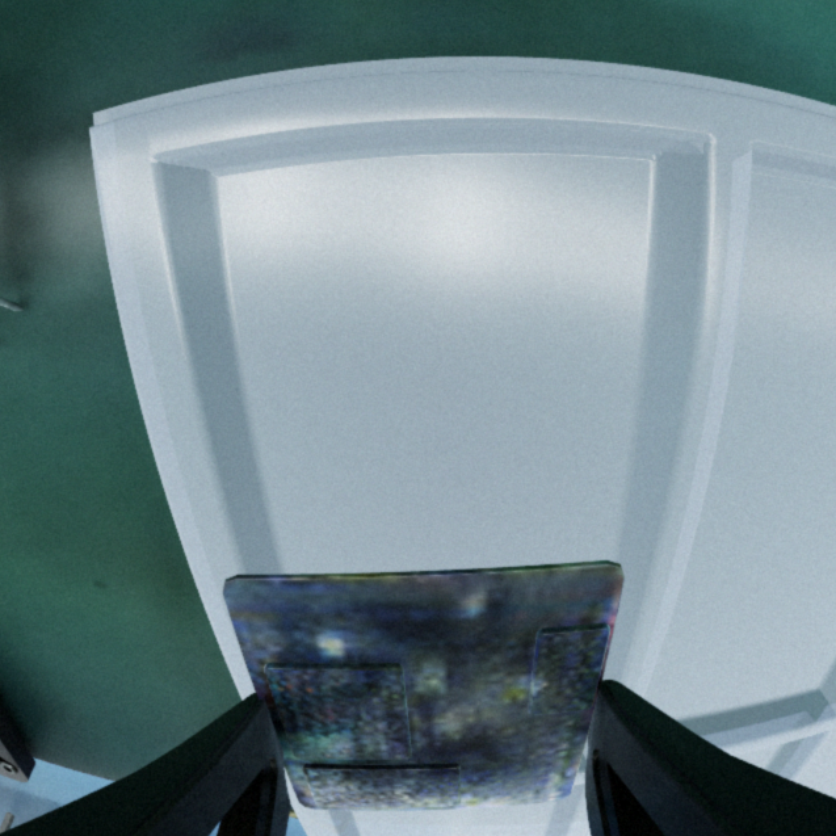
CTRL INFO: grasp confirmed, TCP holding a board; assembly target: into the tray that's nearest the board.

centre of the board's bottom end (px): (429, 717)
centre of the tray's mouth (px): (452, 586)
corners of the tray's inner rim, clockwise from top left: (155, 160), (712, 139), (593, 773), (315, 786)
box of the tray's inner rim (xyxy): [155, 139, 712, 786]
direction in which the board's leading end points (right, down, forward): [0.00, -0.45, 0.89]
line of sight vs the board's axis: 53 deg
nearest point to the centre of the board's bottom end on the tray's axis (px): (461, 702)
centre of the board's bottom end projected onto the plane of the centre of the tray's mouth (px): (427, 602)
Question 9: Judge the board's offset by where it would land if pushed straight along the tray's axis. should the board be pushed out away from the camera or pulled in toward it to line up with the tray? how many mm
pulled in toward the camera, 4.0 mm
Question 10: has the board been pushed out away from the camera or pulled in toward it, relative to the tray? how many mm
pushed out away from the camera, 4.0 mm
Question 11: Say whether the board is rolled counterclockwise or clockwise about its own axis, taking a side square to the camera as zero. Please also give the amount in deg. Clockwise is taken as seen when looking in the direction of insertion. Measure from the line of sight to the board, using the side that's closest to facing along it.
counterclockwise, 1 deg
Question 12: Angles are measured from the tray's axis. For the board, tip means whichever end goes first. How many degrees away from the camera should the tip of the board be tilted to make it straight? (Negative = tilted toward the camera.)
-3°
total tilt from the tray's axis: 3 deg
